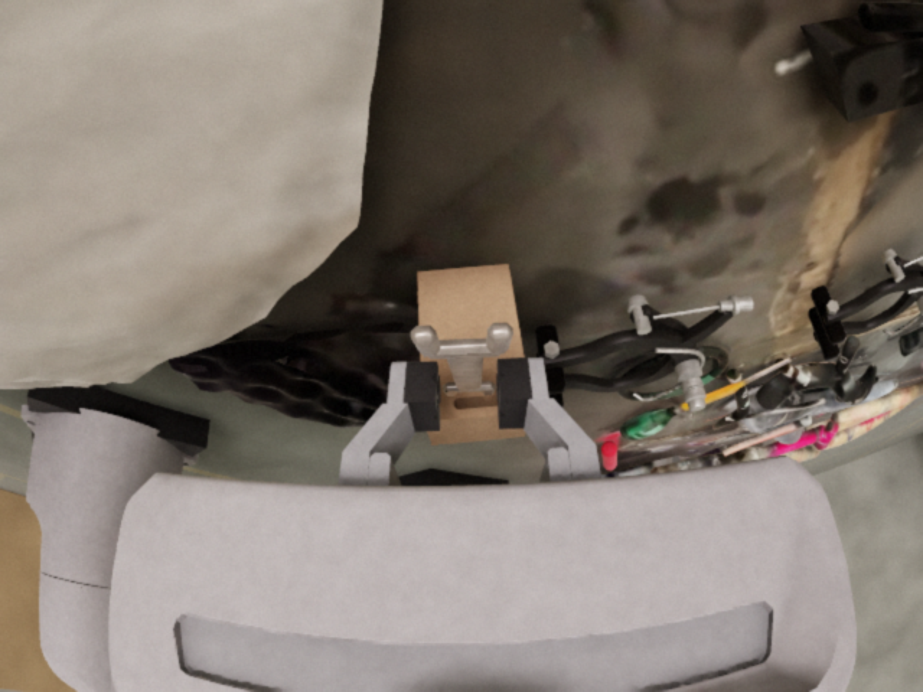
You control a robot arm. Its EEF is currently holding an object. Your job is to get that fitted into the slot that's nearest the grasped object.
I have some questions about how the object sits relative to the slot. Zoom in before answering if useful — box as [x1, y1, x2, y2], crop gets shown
[360, 260, 560, 460]
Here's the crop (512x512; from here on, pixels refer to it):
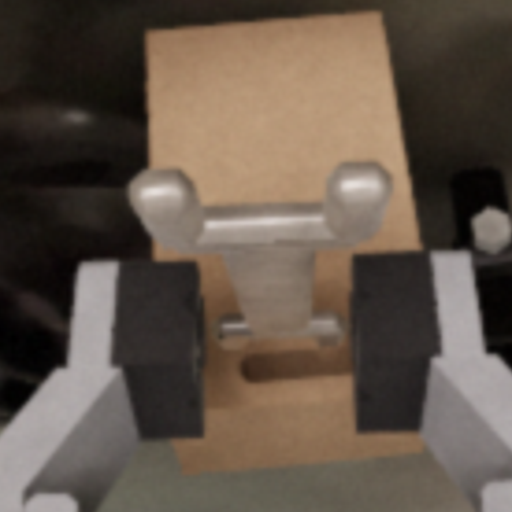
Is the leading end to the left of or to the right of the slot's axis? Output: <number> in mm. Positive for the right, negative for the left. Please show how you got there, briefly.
Leading end at [280, 337], slot at [307, 363]
Gap along the axis ≈ 1.1 mm
Pushed straight in, it lands at [281, 340]
Its miss has a component of 25.3 px to the left
Scale that way ≈ 6.32 px/mm
Offset = 25.3 / 6.32 = 4.0 mm
Answer: -4.0
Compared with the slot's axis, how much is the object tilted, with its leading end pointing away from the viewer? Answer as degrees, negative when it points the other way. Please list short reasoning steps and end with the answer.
If it were straight, the object would be seen about 22° from end-on
It's seen about 7° from end-on
Its tail end leans 22 - 7 = 15° toward the viewer, so its leading end points away from the viewer
Answer: 15
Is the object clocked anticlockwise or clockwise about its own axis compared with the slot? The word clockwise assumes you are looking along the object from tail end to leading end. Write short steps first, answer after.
Across its leading end, its midline runs from [217, 339] to [344, 335]
Matched to the slot, that would run from [218, 343] to [343, 331]
So it's rolled about 4° clockwise
Answer: Clockwise
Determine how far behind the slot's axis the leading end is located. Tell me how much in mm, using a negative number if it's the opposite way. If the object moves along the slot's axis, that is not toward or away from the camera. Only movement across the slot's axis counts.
4.1
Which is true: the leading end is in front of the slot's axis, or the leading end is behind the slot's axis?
Behind
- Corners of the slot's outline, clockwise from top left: [238, 355], [372, 342], [376, 371], [240, 384]
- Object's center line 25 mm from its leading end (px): [278, 317]
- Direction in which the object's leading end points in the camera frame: [0.03, 0.21, 0.98]
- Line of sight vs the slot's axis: 21°
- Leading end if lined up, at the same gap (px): [307, 361]
